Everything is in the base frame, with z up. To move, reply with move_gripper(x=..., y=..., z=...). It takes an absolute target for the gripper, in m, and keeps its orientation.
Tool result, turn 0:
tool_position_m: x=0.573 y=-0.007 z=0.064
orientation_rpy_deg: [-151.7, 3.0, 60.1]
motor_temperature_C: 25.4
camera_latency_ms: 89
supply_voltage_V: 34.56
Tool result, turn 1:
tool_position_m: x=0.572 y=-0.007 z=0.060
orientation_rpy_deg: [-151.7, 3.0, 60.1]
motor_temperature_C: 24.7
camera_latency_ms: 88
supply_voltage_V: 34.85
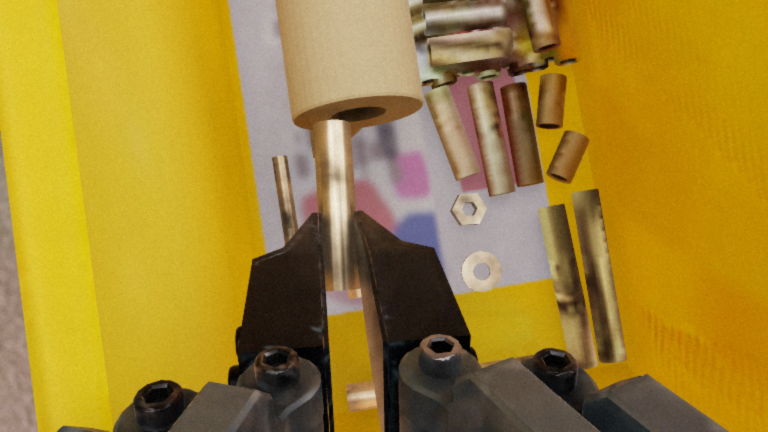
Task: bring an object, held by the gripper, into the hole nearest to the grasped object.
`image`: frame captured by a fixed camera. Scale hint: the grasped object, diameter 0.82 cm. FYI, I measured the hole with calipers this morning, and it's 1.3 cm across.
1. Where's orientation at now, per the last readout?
[-151.7, 3.0, 60.1]
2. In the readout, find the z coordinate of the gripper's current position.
0.060 m
